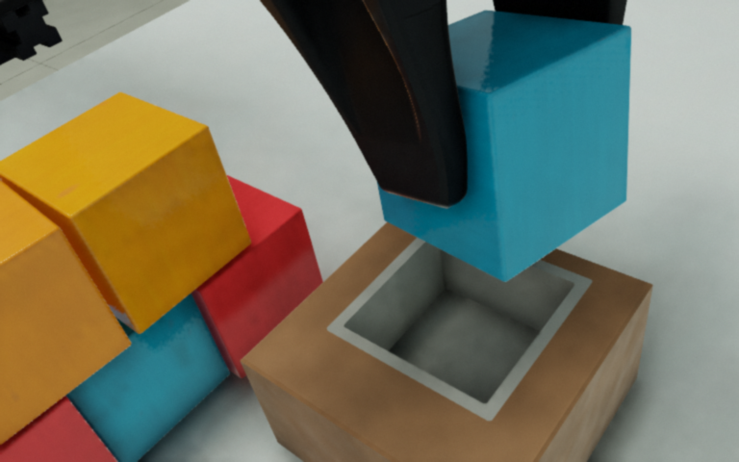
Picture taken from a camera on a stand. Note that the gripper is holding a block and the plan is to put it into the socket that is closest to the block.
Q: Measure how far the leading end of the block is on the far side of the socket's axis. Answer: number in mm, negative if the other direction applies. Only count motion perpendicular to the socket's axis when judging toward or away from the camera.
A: 10.3

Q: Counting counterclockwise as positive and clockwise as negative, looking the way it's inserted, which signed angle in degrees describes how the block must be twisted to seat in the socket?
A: 12°

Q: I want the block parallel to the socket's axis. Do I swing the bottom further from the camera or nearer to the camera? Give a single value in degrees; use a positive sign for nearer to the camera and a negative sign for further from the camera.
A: -10

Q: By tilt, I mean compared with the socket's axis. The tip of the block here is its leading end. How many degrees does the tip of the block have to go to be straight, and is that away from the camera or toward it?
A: 10°, away from the camera

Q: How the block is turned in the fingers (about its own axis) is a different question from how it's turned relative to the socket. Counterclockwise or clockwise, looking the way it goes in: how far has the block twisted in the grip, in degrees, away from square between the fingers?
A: clockwise, 2 degrees

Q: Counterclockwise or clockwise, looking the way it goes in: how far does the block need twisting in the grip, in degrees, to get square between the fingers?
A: counterclockwise, 2 degrees

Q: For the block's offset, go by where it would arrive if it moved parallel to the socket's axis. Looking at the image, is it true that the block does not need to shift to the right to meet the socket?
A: Yes

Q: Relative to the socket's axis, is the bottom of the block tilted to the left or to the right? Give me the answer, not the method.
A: Right

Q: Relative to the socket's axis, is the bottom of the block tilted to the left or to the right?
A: Right

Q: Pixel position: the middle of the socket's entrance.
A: (458, 305)

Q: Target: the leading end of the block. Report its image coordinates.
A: (501, 212)

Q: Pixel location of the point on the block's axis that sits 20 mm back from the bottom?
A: (494, 132)

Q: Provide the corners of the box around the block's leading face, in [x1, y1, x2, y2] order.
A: [383, 158, 627, 284]

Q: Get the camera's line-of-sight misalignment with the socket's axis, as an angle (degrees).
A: 42

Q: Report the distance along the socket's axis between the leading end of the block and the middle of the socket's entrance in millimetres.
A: 19.7 mm

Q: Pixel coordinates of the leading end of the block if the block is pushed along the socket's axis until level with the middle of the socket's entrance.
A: (503, 271)

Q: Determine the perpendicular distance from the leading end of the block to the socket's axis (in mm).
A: 15.4
